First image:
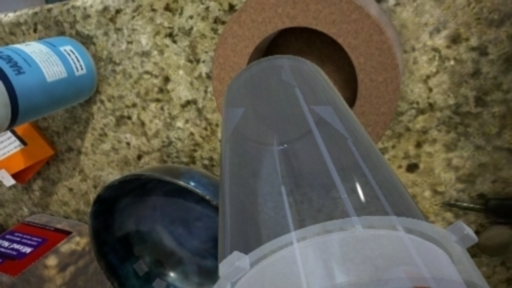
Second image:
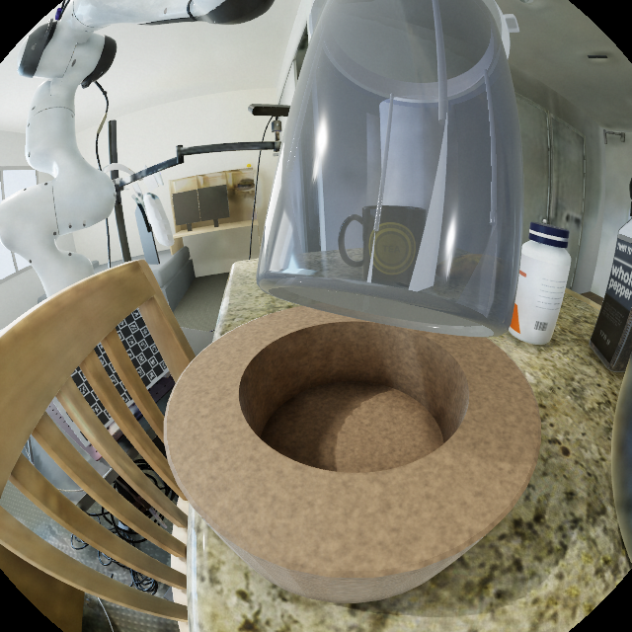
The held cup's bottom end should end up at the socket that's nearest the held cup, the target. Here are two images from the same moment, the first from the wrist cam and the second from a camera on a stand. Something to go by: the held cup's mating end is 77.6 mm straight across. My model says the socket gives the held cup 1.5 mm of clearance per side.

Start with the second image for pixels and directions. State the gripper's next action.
Tilt the held cup's tail end 9.3° to the left and 30.5° nearer to the camera, pivoting on its leading end. Shift the held cup 7.5 mm to the left and 5.5 mm further from the camera. Then slide it straight in.
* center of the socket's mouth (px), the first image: [298, 86]
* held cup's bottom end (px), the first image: [277, 104]
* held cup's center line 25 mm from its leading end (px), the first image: [284, 127]
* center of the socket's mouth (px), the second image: [354, 373]
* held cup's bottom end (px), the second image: [380, 316]
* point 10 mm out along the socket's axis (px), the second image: [355, 349]
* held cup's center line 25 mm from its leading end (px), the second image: [393, 234]
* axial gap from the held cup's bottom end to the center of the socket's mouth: 25.1 mm
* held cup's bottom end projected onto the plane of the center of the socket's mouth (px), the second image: [375, 384]
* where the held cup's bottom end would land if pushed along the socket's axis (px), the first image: [288, 93]
